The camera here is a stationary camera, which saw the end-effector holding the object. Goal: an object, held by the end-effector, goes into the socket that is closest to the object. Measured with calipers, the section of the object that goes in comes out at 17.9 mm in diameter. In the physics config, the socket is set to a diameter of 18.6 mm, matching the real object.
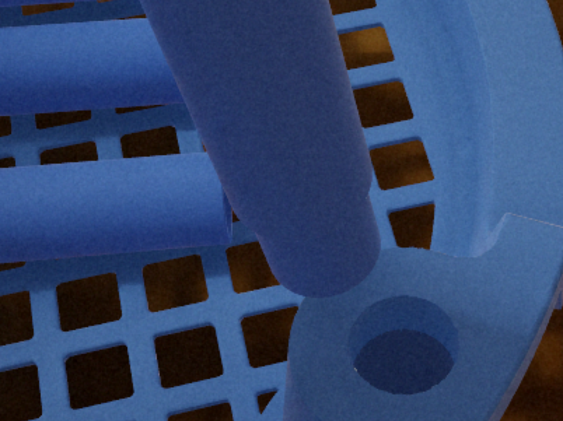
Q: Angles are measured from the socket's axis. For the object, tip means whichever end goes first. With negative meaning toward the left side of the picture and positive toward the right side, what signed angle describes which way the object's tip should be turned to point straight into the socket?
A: -8°
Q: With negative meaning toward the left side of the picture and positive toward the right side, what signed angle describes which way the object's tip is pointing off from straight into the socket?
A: +8°
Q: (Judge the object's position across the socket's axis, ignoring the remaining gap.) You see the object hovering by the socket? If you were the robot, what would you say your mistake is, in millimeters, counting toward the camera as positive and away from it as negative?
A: -5.8 mm
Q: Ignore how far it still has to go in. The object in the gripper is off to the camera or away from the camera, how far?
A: Away from the camera, 5.8 mm.
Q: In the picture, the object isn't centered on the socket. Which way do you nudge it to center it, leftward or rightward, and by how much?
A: Rightward, 12.1 mm
